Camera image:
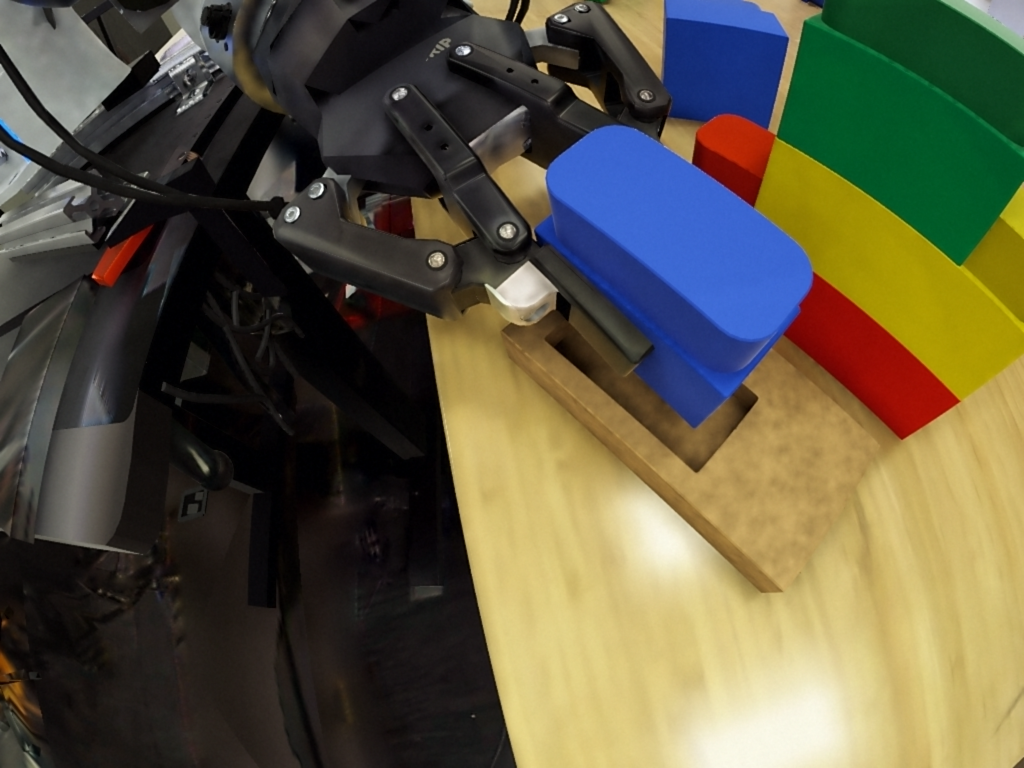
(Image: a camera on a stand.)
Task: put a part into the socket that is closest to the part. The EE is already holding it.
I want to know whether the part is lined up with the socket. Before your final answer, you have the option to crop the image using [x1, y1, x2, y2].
[410, 100, 870, 560]
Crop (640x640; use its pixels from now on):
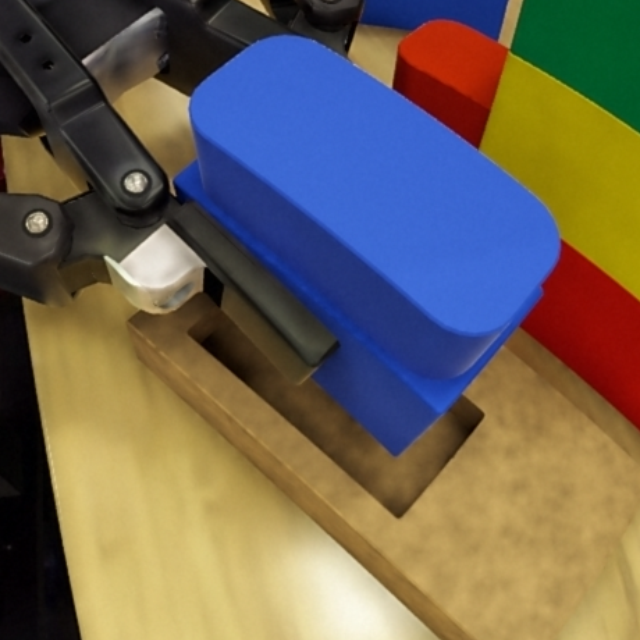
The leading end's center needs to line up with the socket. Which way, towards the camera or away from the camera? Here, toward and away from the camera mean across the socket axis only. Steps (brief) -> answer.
Leading end at (338, 312), socket at (336, 372)
Gap along the axis ≈ 6.3 mm
Pushed straight in, it lands at (335, 327)
Its miss has a component of 43.4 px away from the camera
Scale that way ≈ 3.77 px/mm
Offset = 43.4 / 3.77 = 11.5 mm
Answer: towards
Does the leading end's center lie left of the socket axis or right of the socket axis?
left
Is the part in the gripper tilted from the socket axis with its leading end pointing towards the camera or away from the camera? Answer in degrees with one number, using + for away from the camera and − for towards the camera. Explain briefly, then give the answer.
If it were straight, the part would be seen about 33° from end-on
It's seen about 24° from end-on
Its back end leans 33 - 24 = 9° towards the camera, so its leading end points away from the camera
Answer: 9
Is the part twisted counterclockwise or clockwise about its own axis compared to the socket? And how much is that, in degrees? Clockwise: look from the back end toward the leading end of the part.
clockwise, 1 degree
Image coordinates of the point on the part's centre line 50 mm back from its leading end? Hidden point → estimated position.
(366, 190)
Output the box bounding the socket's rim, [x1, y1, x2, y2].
[184, 250, 486, 520]
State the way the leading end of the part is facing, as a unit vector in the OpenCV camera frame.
[0.19, 0.27, 0.95]
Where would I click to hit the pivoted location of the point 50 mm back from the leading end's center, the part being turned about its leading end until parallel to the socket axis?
(368, 152)
